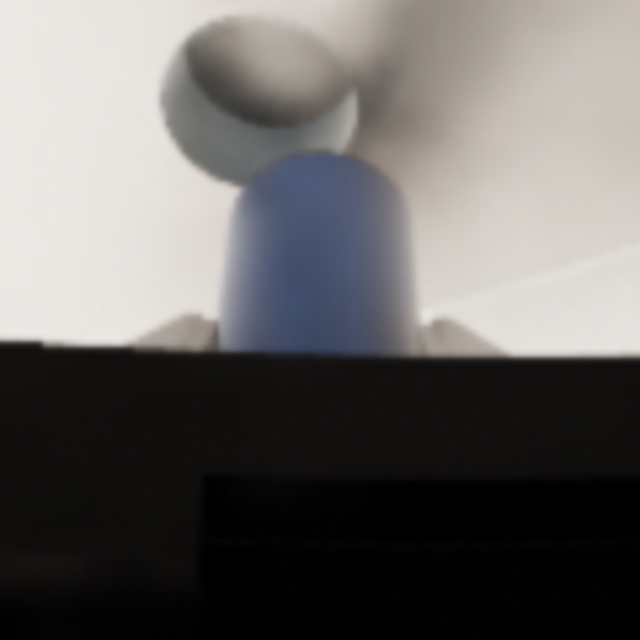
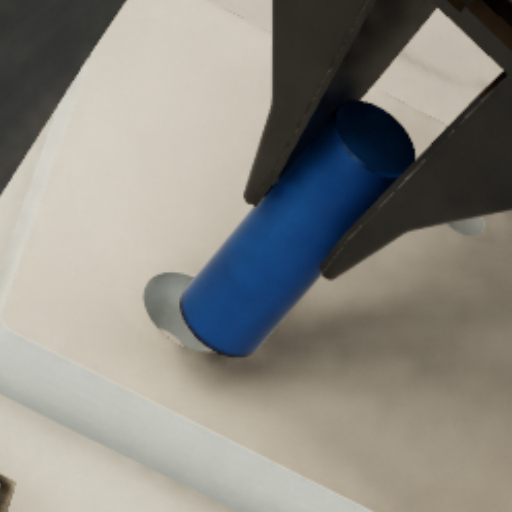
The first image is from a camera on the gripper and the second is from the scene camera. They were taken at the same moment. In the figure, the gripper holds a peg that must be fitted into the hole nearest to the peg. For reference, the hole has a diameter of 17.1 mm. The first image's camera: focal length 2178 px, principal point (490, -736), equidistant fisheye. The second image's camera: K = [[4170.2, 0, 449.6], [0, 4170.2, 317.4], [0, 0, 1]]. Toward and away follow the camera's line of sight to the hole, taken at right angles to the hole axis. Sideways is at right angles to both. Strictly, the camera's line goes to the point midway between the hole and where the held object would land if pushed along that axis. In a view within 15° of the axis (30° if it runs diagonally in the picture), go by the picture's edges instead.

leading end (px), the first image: (321, 231)
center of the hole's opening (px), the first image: (257, 103)
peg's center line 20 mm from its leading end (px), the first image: (318, 340)
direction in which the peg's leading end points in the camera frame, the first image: [-0.06, 0.00, 1.00]
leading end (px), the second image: (219, 321)
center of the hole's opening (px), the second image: (189, 311)
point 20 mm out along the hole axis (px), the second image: (241, 236)
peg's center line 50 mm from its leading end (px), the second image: (374, 137)
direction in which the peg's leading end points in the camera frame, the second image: [-0.53, 0.59, 0.61]
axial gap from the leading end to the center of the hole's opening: 9.4 mm
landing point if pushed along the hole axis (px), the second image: (195, 355)
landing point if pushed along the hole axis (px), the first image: (329, 185)
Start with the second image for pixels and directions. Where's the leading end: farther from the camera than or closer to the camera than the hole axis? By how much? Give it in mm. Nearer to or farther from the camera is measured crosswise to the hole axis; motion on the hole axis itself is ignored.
closer, 8.7 mm
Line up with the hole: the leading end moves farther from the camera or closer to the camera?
farther
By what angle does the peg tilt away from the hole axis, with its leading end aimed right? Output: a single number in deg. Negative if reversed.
-3.8
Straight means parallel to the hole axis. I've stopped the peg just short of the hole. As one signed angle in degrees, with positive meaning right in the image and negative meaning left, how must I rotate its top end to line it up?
-3.8°
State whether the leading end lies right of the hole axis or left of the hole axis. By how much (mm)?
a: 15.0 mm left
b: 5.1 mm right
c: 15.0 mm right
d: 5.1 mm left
b
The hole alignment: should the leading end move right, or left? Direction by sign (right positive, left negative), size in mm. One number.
-5.1
